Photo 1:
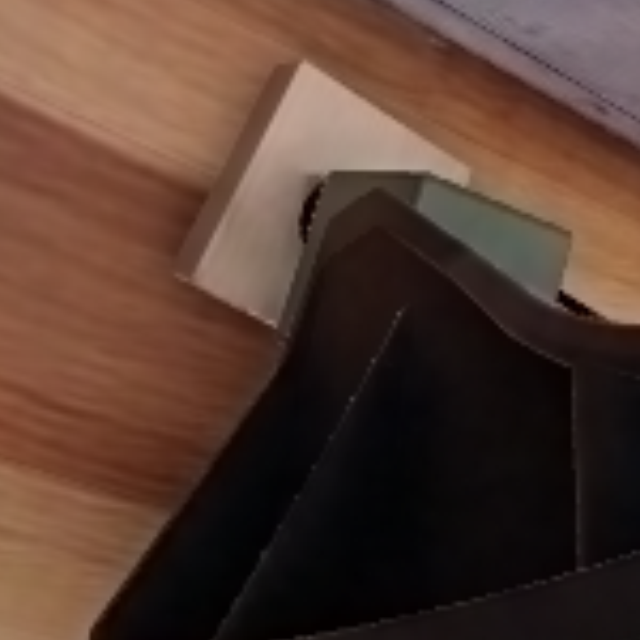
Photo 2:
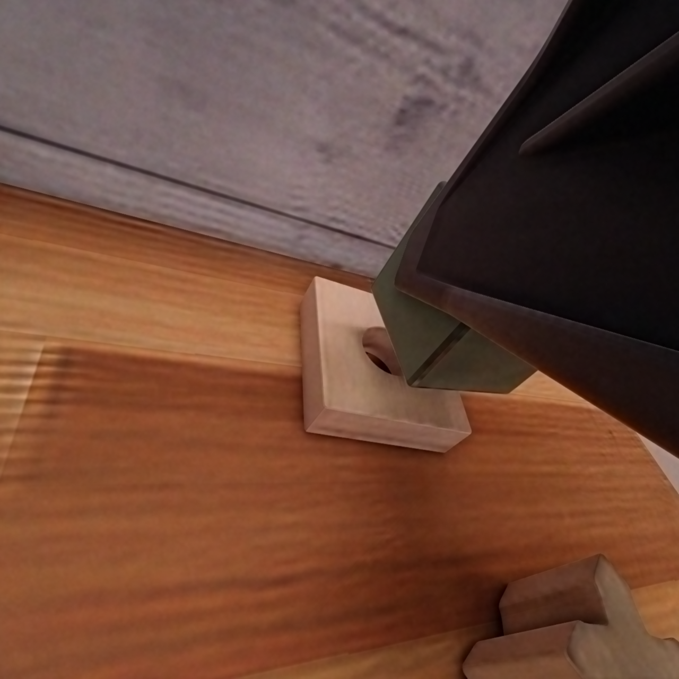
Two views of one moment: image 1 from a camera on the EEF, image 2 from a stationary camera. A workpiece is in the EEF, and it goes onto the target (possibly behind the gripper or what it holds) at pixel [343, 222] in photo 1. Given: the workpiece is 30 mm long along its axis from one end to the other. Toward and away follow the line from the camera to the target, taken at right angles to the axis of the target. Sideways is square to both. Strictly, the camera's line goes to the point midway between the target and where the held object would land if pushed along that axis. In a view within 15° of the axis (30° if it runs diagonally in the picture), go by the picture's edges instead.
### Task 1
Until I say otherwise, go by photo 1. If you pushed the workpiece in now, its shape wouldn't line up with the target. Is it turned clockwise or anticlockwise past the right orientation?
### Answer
It's turned anticlockwise past it.
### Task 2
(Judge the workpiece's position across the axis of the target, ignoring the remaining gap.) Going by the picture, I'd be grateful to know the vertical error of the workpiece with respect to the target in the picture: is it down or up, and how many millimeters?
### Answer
Down, 8.8 mm
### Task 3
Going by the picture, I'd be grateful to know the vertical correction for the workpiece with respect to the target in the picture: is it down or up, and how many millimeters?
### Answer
Up, 8.8 mm
